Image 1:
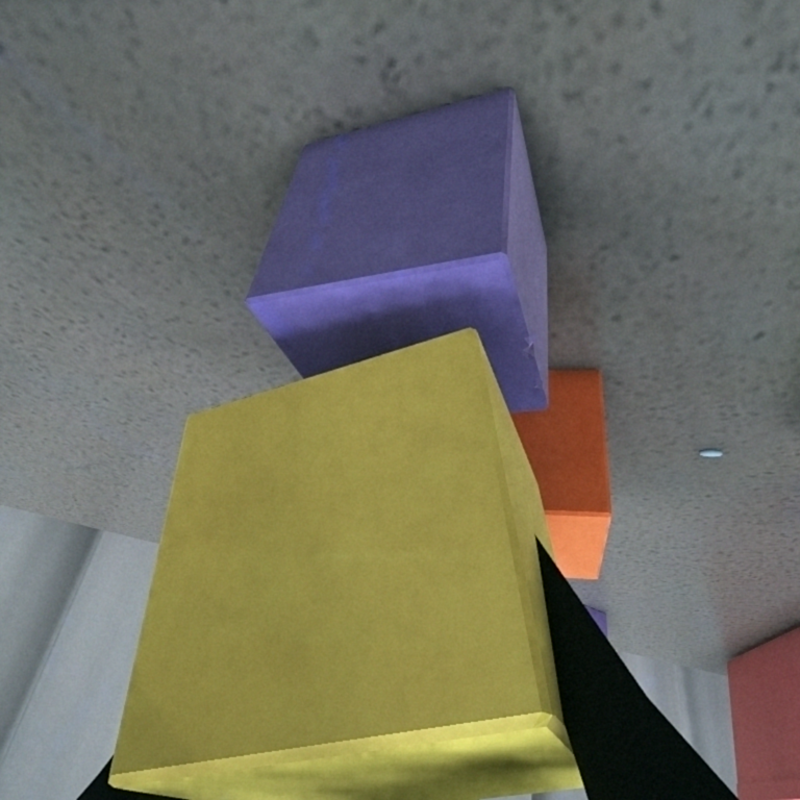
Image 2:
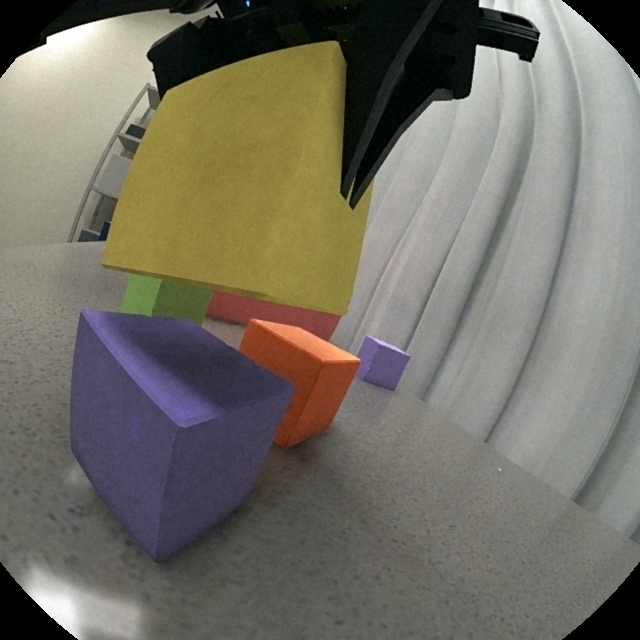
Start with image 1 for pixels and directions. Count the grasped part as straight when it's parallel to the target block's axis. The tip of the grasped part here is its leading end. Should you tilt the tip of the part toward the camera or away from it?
toward

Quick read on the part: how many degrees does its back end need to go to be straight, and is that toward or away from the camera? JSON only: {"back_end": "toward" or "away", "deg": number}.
{"back_end": "away", "deg": 6}

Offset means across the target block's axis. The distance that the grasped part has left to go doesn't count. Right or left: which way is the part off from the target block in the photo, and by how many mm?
Left, 2.2 mm

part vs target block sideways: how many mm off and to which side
2.2 mm, left

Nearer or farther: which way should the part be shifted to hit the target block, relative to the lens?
Nearer

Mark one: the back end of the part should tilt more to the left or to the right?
left

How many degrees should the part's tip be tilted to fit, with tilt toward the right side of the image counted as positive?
10°

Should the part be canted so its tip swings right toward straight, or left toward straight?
Right
